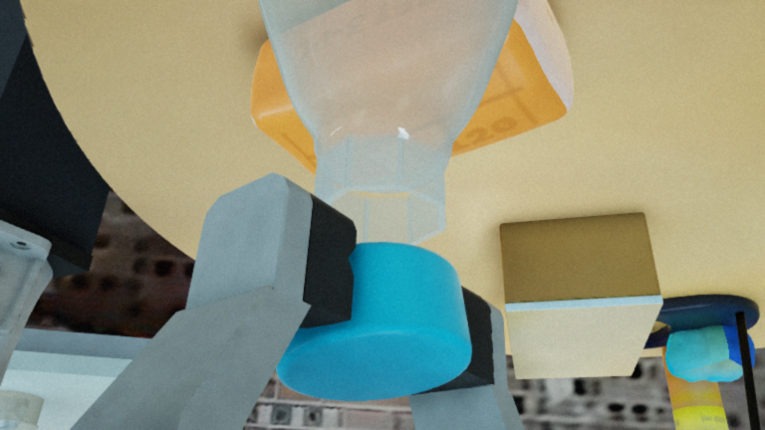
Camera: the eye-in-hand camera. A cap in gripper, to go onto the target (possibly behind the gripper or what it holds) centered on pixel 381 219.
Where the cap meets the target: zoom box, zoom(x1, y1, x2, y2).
zoom(180, 40, 570, 430)
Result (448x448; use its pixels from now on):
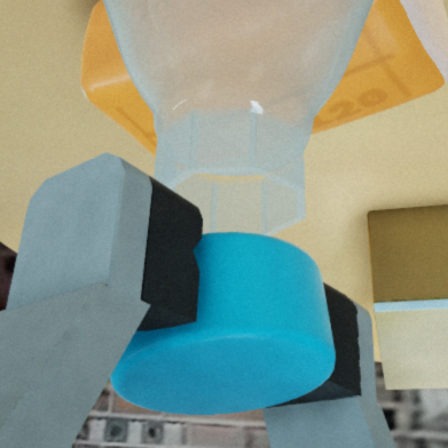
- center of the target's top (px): (231, 206)
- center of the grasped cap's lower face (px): (216, 283)
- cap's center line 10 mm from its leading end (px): (221, 346)
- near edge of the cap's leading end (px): (216, 228)
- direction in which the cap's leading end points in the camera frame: [-0.09, -0.83, 0.56]
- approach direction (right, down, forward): [0.03, -0.87, 0.49]
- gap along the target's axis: 15 mm
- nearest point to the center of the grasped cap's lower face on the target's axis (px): (228, 293)
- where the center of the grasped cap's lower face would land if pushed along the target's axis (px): (219, 195)
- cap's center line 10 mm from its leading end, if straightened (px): (213, 349)

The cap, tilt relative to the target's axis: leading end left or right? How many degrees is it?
6 degrees left

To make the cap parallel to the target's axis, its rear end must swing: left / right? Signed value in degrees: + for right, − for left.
-6

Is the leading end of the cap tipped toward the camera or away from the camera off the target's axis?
away

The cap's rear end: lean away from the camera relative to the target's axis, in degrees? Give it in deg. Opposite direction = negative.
-5

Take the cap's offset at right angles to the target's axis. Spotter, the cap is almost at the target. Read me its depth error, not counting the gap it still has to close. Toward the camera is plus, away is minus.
+4 mm
